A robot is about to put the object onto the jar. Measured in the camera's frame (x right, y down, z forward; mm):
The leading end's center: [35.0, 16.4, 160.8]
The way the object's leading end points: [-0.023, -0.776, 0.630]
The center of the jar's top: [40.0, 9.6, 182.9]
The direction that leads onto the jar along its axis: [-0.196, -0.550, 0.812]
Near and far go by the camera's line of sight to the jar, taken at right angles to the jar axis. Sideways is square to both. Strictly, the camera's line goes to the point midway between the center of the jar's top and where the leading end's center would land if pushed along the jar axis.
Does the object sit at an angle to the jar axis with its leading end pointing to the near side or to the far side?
near side
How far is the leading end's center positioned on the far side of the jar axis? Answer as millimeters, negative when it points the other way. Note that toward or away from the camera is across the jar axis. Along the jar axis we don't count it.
-10.6
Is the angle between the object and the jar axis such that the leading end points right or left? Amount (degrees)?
right, 17°
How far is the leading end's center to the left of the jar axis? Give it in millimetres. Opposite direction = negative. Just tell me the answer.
4.5
